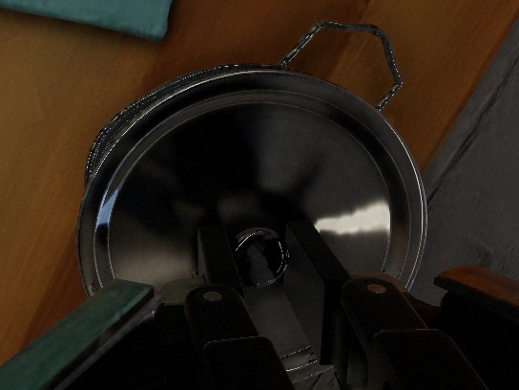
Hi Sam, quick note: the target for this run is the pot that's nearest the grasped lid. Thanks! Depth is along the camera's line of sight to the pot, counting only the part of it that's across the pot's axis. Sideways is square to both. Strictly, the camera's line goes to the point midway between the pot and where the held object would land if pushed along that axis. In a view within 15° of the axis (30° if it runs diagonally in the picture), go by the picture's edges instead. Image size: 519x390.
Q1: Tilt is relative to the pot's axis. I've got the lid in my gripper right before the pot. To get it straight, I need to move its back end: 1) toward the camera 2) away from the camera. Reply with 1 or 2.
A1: 1
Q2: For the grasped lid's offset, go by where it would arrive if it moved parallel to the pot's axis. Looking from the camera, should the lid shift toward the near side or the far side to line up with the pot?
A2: Far side
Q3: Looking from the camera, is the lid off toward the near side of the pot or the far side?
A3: Near side
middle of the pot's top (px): (237, 211)
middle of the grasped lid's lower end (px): (249, 241)
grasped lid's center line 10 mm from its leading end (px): (256, 256)
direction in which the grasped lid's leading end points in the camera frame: [-0.03, -0.34, 0.94]
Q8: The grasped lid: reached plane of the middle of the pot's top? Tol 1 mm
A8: no
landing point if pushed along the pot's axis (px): (234, 211)
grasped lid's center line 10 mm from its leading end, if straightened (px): (256, 254)
